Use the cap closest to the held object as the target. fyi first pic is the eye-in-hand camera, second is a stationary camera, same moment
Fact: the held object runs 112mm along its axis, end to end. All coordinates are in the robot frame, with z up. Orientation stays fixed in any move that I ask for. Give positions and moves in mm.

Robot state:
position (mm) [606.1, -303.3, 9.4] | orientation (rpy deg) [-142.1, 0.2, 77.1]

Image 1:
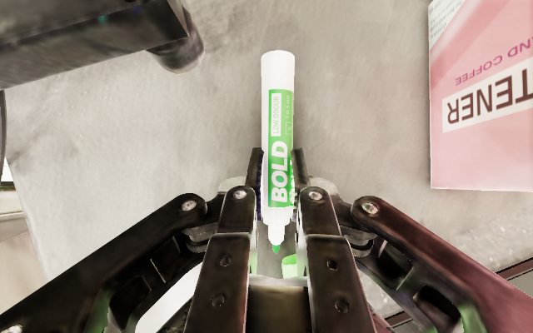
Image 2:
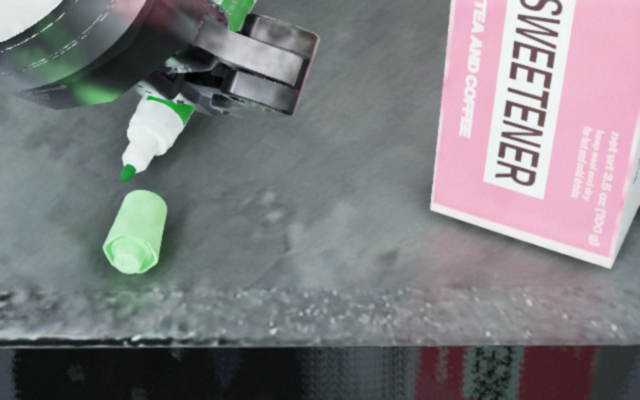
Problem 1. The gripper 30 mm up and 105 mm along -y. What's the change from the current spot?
[0.0, -105.0, 30.0]
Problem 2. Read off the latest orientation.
[-142.1, 0.2, 77.1]
